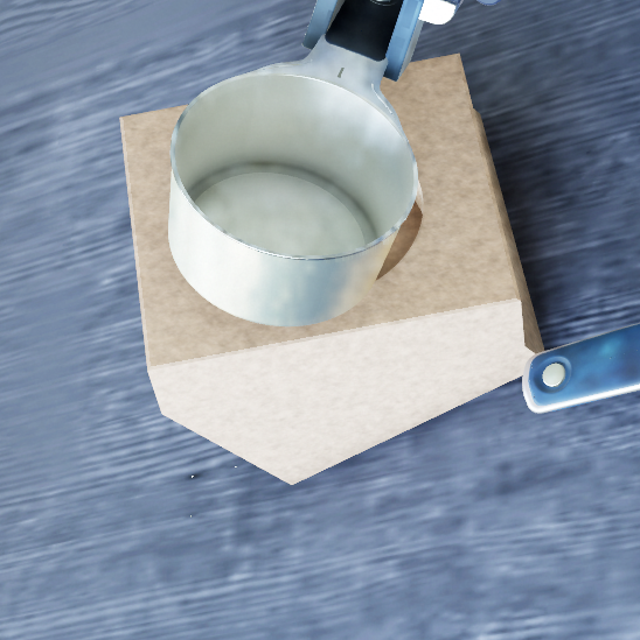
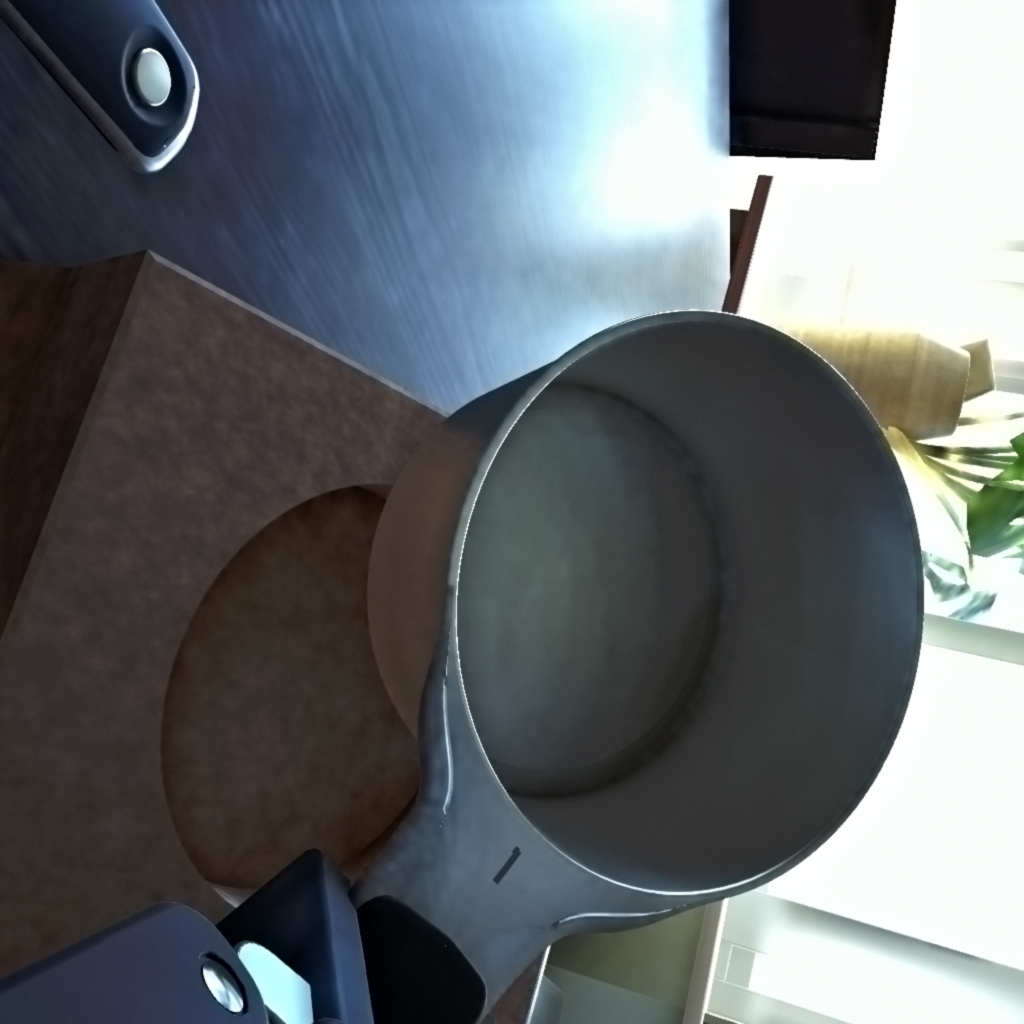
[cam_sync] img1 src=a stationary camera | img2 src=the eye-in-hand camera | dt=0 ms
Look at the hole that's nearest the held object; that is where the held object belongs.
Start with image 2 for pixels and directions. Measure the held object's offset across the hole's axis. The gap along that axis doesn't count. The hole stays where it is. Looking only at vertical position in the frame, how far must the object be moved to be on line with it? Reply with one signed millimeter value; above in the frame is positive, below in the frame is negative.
-29.5 mm

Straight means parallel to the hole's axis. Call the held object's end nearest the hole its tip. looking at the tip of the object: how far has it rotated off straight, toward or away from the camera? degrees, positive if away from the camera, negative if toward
+17°

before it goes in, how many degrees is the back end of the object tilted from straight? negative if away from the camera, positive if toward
+17°

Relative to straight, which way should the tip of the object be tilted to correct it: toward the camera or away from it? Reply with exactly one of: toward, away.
toward

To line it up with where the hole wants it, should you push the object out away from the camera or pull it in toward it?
Pull in

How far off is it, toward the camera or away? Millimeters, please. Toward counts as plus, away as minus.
-17.5 mm

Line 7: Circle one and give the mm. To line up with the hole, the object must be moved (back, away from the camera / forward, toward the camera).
Forward, toward the camera, 17.5 mm
